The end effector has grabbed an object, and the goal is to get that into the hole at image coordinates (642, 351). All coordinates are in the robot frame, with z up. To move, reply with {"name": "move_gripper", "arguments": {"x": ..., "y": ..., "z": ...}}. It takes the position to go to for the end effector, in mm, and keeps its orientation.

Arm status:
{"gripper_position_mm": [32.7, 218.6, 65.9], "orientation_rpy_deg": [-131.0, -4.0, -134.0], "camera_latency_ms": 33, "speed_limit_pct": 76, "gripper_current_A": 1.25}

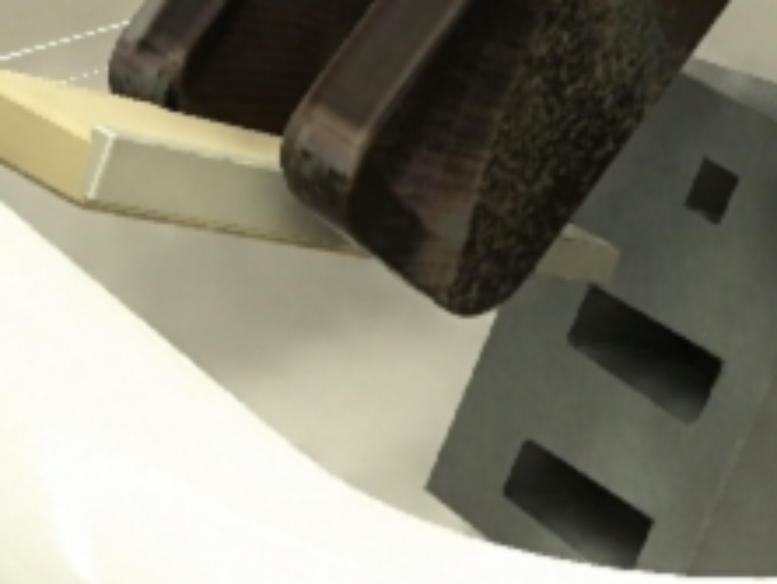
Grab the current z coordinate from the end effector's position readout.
65.9 mm
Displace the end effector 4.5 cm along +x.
{"name": "move_gripper", "arguments": {"x": 77.7, "y": 218.6, "z": 65.9}}
